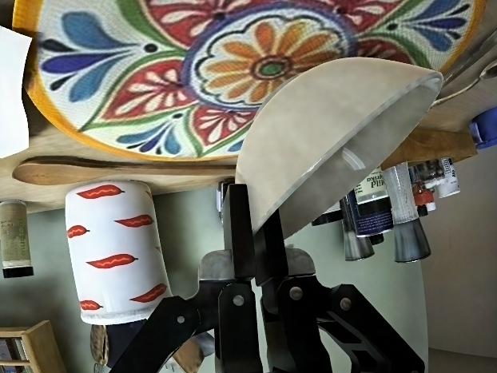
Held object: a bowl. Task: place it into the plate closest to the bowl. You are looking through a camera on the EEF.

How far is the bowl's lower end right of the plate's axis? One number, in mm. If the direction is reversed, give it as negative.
6.3
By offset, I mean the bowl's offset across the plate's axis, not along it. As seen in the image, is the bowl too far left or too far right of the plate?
Too far right
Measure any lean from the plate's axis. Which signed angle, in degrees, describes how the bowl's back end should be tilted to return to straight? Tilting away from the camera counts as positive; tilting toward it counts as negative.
+4.9°
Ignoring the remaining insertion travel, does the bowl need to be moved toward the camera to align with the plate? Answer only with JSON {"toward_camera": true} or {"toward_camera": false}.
{"toward_camera": true}
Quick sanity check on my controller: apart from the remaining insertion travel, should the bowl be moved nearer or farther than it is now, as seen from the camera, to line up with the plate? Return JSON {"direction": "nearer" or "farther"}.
{"direction": "nearer"}
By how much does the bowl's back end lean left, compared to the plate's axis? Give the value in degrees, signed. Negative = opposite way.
-24.9
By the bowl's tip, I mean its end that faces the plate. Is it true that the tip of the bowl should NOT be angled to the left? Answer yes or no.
yes
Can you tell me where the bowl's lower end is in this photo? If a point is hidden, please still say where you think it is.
[291, 110]
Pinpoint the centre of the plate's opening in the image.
[272, 84]
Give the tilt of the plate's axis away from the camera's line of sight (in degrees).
58.9
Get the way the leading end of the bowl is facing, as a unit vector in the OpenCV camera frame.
[-0.57, -0.77, 0.30]
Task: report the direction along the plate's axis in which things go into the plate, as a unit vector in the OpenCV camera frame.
[-0.21, -0.97, 0.15]
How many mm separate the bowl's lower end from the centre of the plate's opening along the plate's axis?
13.6 mm
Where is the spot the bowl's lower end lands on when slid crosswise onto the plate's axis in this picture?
[278, 104]
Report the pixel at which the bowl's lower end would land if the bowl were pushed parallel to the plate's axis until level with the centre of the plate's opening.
[285, 91]
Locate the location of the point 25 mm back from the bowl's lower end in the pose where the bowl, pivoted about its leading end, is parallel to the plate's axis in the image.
[302, 148]
